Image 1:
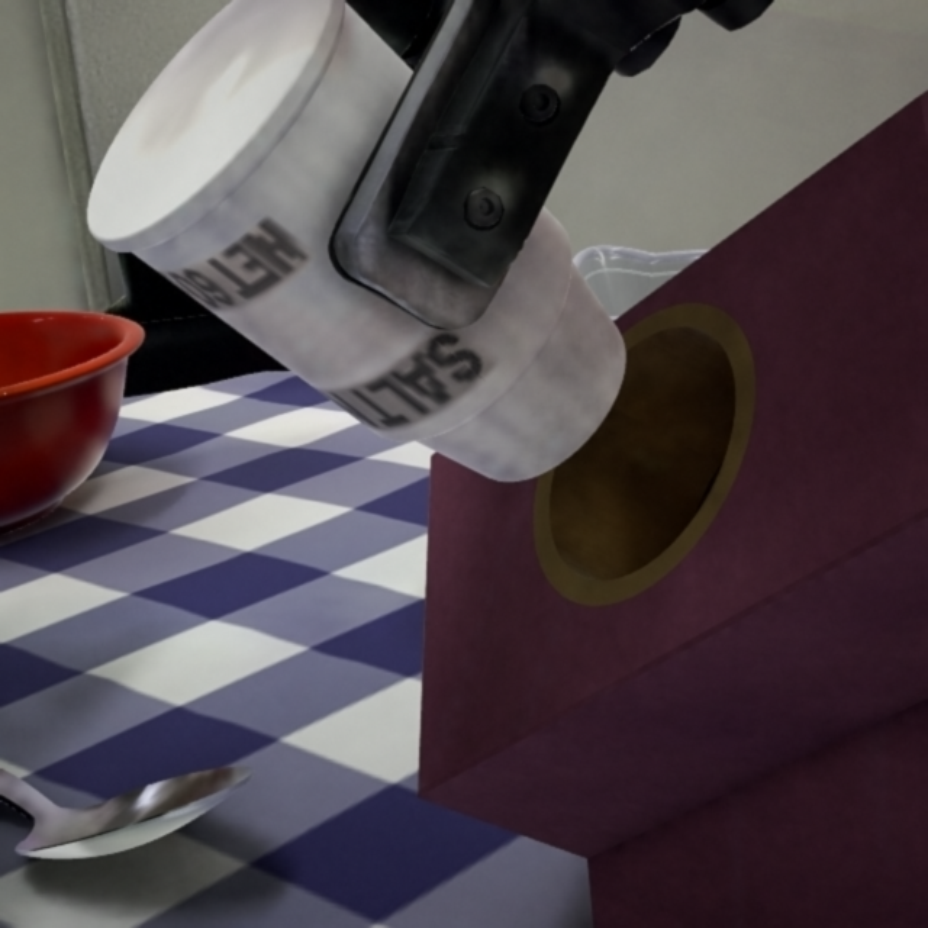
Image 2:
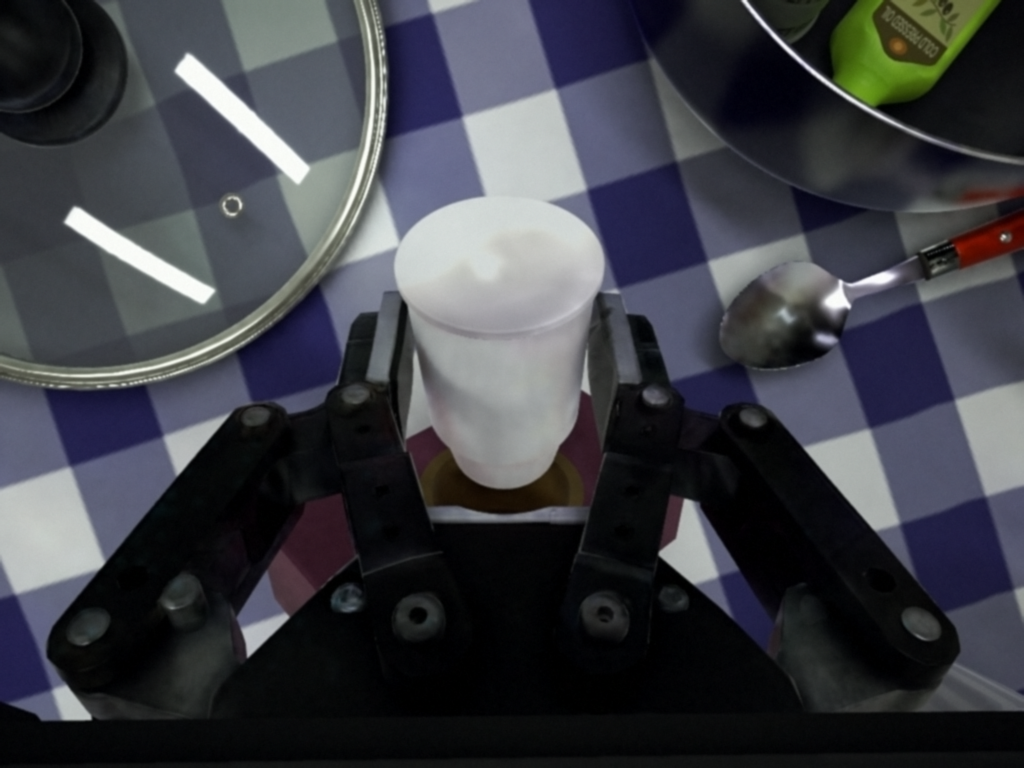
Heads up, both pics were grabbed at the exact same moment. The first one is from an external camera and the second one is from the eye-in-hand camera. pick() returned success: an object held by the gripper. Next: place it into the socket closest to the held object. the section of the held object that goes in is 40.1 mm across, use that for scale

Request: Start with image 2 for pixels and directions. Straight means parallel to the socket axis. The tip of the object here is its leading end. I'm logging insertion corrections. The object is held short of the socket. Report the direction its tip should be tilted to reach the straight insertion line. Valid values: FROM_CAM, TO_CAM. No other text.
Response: TO_CAM
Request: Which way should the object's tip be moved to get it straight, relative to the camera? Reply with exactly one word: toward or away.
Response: toward
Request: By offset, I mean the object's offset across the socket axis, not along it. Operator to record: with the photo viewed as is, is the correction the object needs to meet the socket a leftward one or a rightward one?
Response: Leftward
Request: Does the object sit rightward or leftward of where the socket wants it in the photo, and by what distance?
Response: Rightward, 1 mm
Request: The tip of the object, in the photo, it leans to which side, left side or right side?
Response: right
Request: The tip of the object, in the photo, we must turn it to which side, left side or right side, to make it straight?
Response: left
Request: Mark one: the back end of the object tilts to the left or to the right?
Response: left
